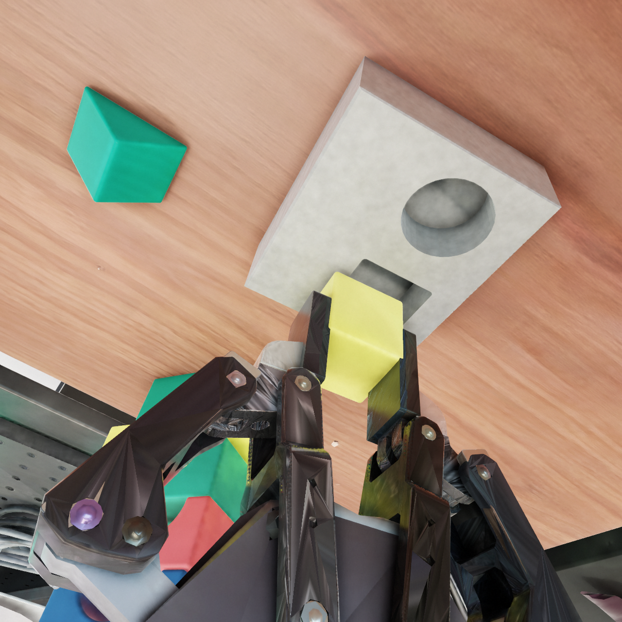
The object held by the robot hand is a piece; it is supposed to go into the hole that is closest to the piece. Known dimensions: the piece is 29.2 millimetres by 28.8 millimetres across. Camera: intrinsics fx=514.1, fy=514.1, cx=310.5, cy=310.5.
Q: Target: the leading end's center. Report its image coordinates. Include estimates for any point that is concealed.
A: (350, 310)

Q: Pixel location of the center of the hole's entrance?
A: (376, 302)

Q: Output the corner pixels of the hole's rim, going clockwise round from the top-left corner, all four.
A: (363, 257), (433, 293), (387, 340), (323, 310)

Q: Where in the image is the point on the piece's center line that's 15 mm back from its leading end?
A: (348, 338)

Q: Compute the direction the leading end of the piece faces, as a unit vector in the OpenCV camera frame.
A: [0.12, -0.68, 0.73]

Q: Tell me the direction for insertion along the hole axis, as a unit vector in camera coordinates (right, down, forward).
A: [0.13, -0.67, 0.73]

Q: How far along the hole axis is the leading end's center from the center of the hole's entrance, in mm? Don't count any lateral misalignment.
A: 1.9 mm

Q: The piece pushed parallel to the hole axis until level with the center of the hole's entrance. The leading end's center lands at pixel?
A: (351, 306)

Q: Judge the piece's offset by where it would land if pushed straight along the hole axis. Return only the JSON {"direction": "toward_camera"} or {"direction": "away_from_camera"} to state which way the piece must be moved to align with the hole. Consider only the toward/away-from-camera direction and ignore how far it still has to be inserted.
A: {"direction": "toward_camera"}

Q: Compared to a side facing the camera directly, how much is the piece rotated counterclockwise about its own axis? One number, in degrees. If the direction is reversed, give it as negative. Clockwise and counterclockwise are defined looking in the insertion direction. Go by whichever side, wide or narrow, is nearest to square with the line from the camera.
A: -26

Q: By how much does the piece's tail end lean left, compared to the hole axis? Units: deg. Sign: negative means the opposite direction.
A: -1

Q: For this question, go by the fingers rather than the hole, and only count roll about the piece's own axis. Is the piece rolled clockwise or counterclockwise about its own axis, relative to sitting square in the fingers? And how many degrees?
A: 1° clockwise
